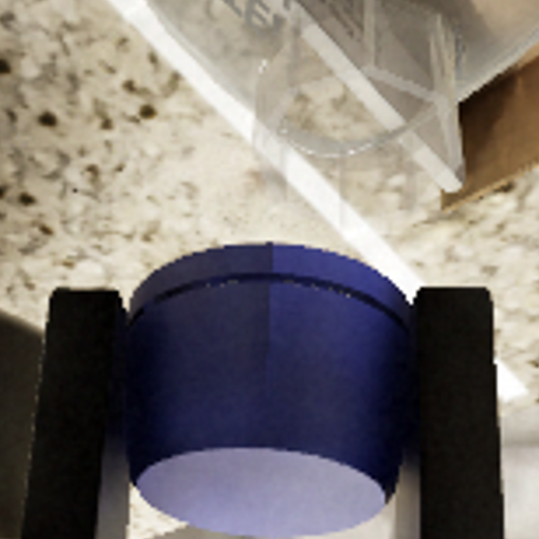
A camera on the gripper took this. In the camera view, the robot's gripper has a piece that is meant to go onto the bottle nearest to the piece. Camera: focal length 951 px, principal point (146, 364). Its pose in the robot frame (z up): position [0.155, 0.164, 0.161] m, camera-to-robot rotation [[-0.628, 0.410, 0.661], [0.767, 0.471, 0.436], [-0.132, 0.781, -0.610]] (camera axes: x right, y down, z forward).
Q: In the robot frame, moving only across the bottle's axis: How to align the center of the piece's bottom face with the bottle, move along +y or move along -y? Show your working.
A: Move right ≈ 9.6 mm, along [-0.72, 0.70, 0.00]
Move to the far side ≈ -2.3 mm, along [0.70, 0.72, 0.00]
y: 9.6 × 0.7 + -2.3 × 0.72 = 5.1 mm
Final answer: +y

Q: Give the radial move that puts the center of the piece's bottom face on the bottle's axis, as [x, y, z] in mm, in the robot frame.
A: [-8.5, 5.0, 0.0]

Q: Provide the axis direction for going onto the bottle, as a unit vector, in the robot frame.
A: [0.00, 0.00, -1.00]

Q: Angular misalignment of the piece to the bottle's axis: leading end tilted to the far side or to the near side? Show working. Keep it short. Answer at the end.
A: If it were straight, the piece would be seen about 49° from end-on
It's seen about 59° from end-on
Its tail end leans 59 - 49 = 10° to the far side, so its leading end points to the near side
Final answer: Near side

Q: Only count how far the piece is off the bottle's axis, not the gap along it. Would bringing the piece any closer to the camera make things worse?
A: No

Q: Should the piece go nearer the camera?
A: Yes

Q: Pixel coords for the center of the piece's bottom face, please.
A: (267, 317)

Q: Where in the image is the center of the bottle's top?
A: (355, 156)

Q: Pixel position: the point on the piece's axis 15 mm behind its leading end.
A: (260, 439)

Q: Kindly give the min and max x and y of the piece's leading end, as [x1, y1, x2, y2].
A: [128, 234, 413, 382]

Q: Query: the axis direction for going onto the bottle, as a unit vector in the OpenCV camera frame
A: [0.13, -0.78, 0.61]

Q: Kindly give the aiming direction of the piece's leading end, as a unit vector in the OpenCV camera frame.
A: [0.10, -0.88, 0.47]

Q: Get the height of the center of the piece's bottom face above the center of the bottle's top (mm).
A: 25.2

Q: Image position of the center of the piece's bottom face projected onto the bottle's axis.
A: (355, 305)

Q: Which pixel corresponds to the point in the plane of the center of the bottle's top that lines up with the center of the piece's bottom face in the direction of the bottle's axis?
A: (278, 170)

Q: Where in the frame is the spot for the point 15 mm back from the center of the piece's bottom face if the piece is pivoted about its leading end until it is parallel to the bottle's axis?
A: (259, 427)

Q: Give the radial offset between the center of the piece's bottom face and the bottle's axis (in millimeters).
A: 9.9
